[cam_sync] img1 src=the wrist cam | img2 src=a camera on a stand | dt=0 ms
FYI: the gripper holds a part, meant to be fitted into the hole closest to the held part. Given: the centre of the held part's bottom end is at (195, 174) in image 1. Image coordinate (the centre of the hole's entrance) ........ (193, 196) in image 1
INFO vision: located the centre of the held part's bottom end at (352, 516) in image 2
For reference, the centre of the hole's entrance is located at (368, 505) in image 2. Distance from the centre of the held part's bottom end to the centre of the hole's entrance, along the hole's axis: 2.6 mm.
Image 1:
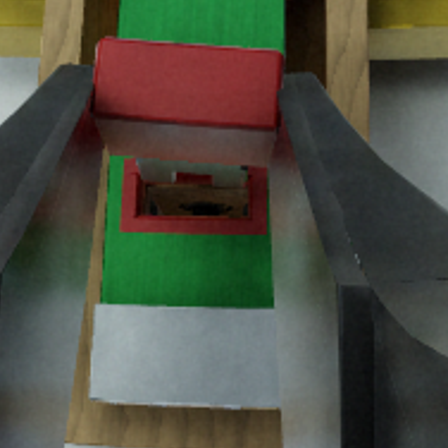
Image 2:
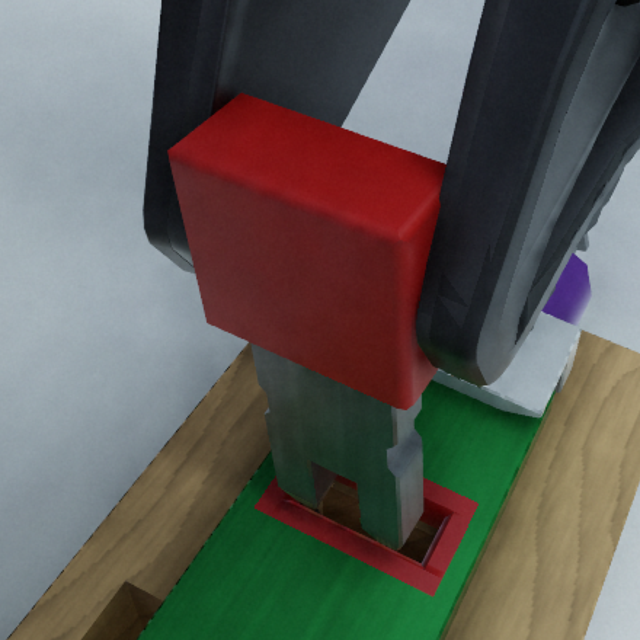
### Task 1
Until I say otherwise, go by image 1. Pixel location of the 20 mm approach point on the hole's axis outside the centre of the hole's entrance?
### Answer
(180, 167)
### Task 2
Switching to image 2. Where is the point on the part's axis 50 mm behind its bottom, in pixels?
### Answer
(315, 176)
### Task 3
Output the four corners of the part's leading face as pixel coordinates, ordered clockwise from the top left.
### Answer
(307, 478), (415, 531), (399, 557), (290, 502)
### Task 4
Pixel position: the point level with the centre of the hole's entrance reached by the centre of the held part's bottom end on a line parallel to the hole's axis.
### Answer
(352, 527)
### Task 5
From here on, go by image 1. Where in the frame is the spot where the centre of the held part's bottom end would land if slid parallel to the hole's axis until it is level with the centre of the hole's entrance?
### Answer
(196, 177)
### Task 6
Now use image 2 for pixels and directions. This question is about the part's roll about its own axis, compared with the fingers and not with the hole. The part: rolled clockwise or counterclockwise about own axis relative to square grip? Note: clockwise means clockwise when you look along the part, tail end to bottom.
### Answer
Clockwise
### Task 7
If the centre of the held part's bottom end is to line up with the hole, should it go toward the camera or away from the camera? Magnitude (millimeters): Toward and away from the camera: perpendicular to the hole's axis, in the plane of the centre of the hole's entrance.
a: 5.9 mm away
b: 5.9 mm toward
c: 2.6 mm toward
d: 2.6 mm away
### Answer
d
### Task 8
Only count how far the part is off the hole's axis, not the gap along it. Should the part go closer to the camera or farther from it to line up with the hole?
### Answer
Farther
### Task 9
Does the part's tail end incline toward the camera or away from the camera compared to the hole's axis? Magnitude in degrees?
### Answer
Away, 4 degrees
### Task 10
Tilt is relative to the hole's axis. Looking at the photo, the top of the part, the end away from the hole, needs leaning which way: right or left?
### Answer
right
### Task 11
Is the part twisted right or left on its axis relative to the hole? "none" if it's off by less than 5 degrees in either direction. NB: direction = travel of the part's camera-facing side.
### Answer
none
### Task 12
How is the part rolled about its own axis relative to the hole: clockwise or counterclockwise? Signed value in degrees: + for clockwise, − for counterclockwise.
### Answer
3
